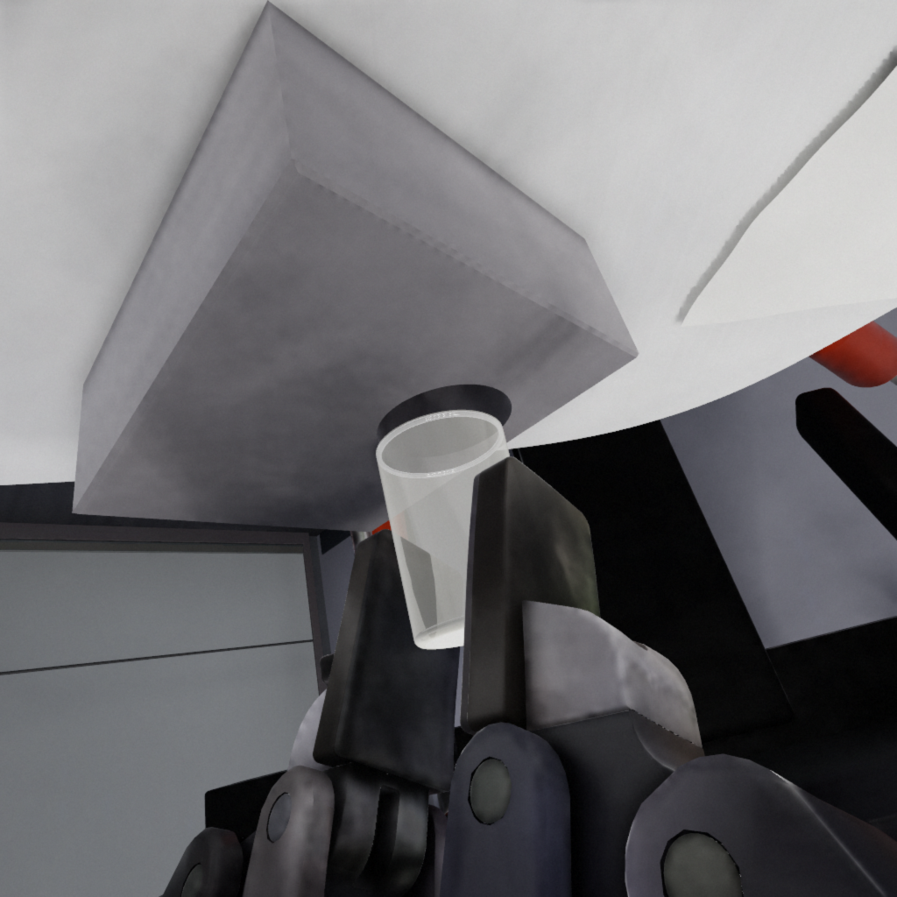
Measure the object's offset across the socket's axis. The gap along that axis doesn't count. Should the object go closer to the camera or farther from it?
Closer
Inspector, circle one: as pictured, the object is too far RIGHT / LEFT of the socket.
Left
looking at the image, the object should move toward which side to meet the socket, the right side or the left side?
the right side
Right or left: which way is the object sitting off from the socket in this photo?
left
